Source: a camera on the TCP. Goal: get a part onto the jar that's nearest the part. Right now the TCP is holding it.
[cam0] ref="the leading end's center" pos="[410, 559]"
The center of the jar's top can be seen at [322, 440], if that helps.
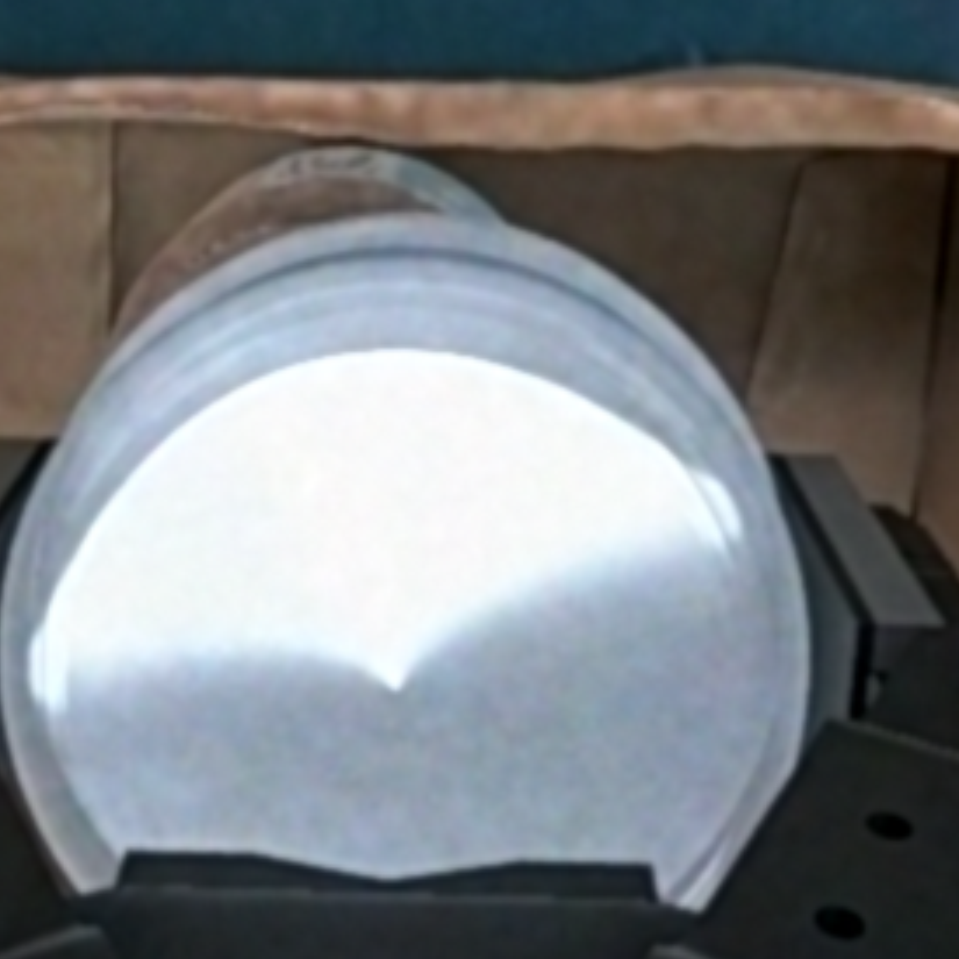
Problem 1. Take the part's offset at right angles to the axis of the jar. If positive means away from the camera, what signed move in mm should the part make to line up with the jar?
+7.9 mm

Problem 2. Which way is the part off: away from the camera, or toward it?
toward

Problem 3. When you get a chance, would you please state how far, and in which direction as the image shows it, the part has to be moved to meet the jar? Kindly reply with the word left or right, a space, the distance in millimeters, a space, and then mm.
left 12.9 mm

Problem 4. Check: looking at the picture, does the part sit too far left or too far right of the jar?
Too far right

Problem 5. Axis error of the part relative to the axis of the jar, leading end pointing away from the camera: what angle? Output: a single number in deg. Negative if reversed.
7

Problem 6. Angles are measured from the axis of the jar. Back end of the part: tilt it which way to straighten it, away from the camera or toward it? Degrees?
Away from the camera, 7°
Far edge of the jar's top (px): [286, 640]
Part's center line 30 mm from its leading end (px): [400, 657]
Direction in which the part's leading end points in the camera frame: [0.03, -0.09, 0.99]
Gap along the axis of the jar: 57.4 mm
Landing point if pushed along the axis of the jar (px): [423, 403]
